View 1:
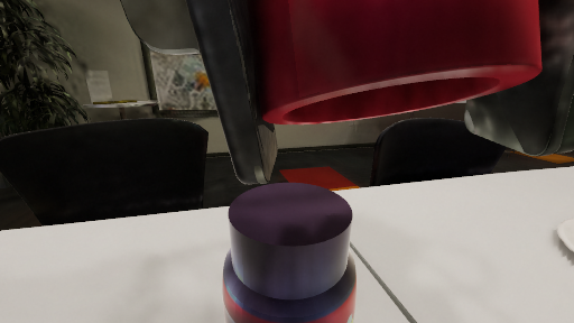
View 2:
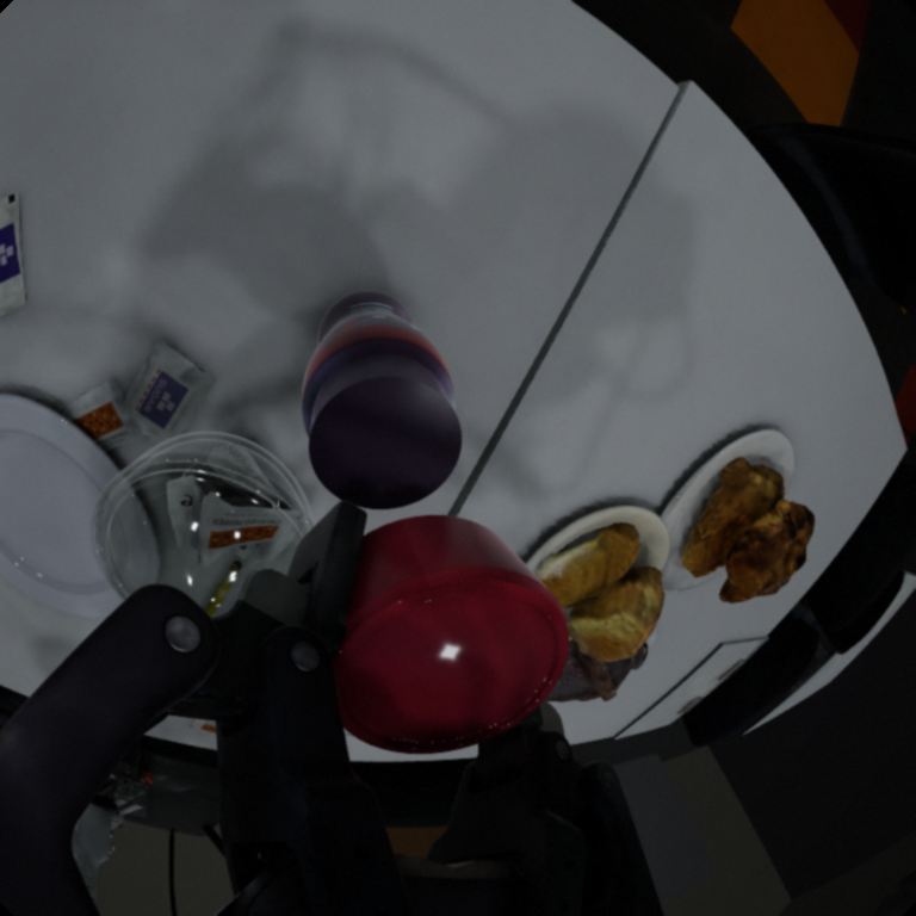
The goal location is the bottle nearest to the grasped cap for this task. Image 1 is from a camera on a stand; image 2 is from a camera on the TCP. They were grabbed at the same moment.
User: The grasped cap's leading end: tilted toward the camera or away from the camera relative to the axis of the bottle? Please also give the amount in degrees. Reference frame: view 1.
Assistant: toward, 13°
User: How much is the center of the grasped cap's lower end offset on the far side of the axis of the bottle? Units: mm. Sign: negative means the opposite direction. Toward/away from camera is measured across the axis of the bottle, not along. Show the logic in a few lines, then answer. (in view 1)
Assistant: View 1: leading end at x=375, y=108, bottle at x=290, y=206
View 2: leading end at x=423, y=607, bottle at x=386, y=449
Let g be the gap along the axis, d the offset away from view 1's camera, and s the offset to the right in view 1
s ≈ 21.3 mm
In view 1 it looks 22.2 mm out along the axis: 0.87 g + 0.48 d - 0.07 s = 22.2
In view 2 it looks 0.9 mm across the axis (right is positive): 0.82 d + 0.57 s = 0.9
Solving: g = 34.8 mm, d = -13.7 mm
Answer: -13.7
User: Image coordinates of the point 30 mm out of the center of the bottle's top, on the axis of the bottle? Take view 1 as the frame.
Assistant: x=291, y=118
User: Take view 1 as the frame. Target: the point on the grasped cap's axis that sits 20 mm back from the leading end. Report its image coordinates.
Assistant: x=367, y=17
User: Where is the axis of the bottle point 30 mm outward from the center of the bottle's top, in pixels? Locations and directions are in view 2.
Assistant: x=400, y=520
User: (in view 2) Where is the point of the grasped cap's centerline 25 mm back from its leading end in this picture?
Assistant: x=452, y=675
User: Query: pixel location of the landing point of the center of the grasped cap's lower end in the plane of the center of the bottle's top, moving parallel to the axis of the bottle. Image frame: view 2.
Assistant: x=403, y=518
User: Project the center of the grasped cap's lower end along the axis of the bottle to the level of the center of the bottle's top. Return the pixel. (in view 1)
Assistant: x=359, y=237
